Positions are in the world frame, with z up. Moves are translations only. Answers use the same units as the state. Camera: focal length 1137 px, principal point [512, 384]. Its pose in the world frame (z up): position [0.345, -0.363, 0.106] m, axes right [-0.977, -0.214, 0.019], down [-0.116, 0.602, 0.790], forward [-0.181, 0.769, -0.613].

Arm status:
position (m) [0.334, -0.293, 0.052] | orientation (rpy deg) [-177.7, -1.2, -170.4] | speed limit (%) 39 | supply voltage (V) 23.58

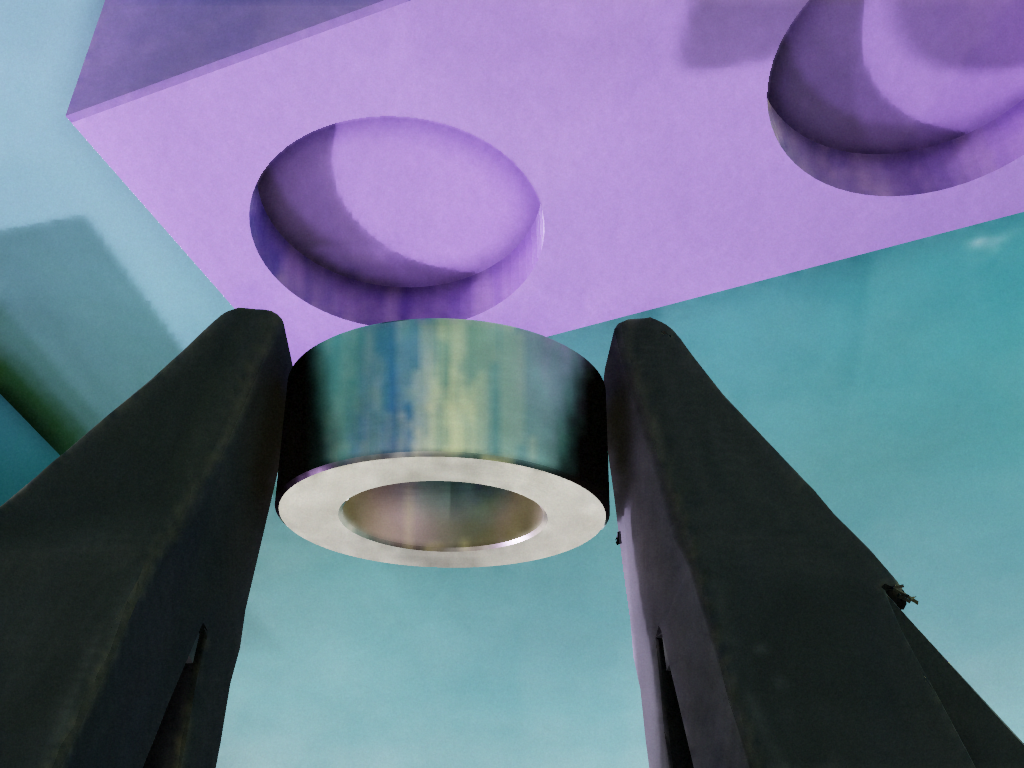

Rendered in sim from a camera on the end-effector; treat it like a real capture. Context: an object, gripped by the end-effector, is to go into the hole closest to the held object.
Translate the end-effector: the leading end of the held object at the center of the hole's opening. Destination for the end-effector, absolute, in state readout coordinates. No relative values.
[0.338, -0.282, 0.024]

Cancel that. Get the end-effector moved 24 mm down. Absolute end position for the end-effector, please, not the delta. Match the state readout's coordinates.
[0.334, -0.293, 0.028]
